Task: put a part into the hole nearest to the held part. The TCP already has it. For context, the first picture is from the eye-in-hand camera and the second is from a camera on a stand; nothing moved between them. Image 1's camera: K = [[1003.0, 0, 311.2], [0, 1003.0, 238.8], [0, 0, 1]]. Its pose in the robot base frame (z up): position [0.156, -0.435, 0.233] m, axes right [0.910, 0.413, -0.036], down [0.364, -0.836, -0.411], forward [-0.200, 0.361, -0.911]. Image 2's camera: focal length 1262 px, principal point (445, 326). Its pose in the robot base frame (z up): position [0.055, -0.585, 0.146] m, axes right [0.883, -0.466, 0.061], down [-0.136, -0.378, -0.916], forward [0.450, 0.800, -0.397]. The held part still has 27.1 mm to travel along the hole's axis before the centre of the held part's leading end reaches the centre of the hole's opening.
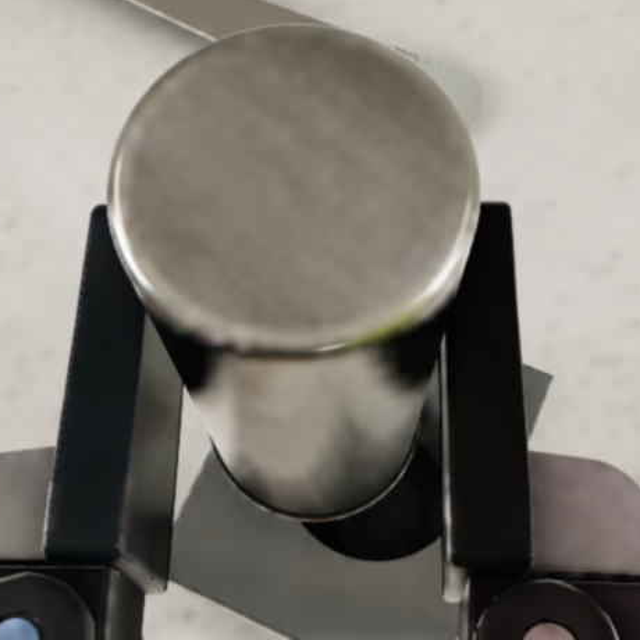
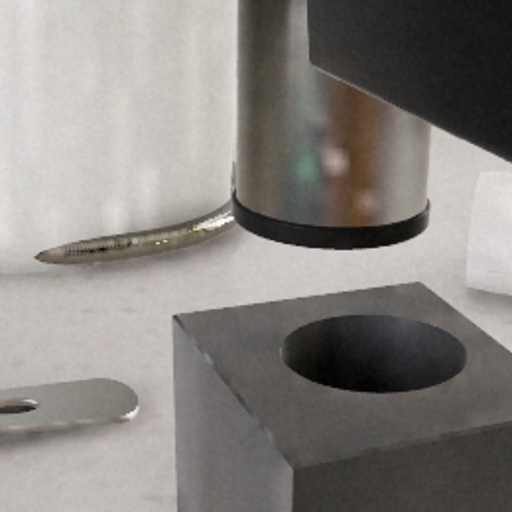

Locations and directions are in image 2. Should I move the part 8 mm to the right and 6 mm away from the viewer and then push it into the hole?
Yes. It's already straight, so go ahead.
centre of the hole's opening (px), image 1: (375, 464)
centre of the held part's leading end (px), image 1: (314, 415)
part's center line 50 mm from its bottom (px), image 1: (304, 304)
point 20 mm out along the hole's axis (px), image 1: (377, 438)
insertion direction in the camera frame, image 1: [0.04, 0.41, 0.91]
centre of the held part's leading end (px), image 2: (331, 217)
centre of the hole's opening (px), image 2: (374, 351)
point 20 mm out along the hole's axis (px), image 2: (378, 246)
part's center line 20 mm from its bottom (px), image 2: (335, 98)
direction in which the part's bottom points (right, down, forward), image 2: [-0.07, 0.92, 0.39]
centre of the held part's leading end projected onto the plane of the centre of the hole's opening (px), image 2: (327, 364)
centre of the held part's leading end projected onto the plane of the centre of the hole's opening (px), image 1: (319, 452)

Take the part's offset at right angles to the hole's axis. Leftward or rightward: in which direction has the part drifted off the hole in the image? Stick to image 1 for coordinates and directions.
Leftward

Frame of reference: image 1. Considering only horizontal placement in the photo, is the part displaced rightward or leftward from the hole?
It's displaced leftward.
